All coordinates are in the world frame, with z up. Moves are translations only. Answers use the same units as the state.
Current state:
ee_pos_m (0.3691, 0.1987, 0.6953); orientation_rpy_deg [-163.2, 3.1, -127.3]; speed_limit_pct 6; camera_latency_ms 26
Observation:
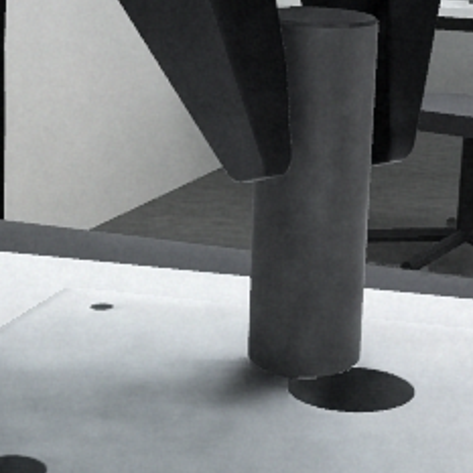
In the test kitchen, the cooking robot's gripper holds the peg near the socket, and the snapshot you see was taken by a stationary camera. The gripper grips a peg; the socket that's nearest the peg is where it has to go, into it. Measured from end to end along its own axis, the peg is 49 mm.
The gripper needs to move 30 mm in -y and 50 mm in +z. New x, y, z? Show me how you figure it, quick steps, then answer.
Now at (0.3691, 0.1987, 0.6953)
Move by (0.0000, -0.0300, 0.0500)
x: 0.3691 + 0.0000 = 0.3691
y: 0.1987 - 0.0300 = 0.1687
z: 0.6953 + 0.0500 = 0.7453
Answer: (0.3691, 0.1687, 0.7453)

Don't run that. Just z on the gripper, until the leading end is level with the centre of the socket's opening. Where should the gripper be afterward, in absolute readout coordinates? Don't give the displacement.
(0.3691, 0.1987, 0.6939)
